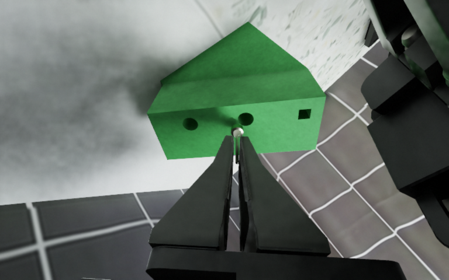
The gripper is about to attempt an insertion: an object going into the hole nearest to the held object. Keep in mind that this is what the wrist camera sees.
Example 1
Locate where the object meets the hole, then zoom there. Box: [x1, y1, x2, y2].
[210, 80, 310, 180]
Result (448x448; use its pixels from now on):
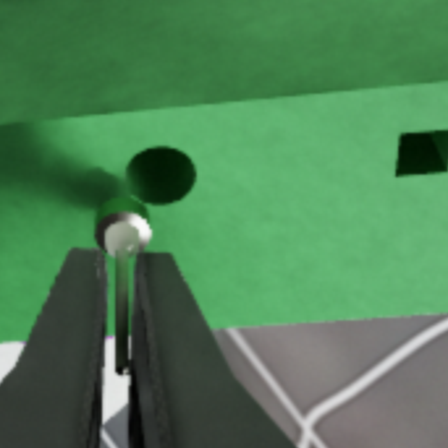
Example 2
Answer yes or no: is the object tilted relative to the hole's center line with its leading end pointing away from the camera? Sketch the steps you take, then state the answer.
If it were straight, the object would be seen about 38° from end-on
It's seen about 35° from end-on
Its rear end leans 38 - 35 = 3° toward the camera, so its leading end points away from the camera
Final answer: yes
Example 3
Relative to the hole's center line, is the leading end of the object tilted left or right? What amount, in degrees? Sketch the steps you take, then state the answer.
Leading end at x=122, y=219
30 mm back along its center line: x=122, y=352
If it were straight, that would be at x=124, y=360
The difference has a component of 1.5 px left
At about 7.77 px/mm, that's 1.5 / 7.77 = 0.2 mm
Its rear end leans asin(0.2 / 30) = 0° that way
Final answer: 0°
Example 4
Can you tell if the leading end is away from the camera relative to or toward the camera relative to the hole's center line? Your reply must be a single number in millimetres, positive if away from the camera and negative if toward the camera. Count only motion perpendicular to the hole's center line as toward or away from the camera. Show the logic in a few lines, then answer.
Leading end at x=122, y=219, hole at x=160, y=176
Gap along the axis ≈ 5.4 mm
Pushed straight in, it lands at x=122, y=199
Its miss has a component of 20.7 px away from the camera
Scale that way ≈ 5.18 px/mm
Offset = 20.7 / 5.18 = 4.0 mm
Final answer: +4.0
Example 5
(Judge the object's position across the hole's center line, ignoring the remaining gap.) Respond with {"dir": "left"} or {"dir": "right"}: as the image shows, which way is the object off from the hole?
{"dir": "left"}
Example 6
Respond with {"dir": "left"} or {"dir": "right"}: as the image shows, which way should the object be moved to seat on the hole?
{"dir": "right"}
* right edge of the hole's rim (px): x=196, y=174
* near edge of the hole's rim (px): x=159, y=146
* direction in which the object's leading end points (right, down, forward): [0.05, -0.61, 0.79]
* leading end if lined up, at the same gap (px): x=161, y=197
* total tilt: 3°
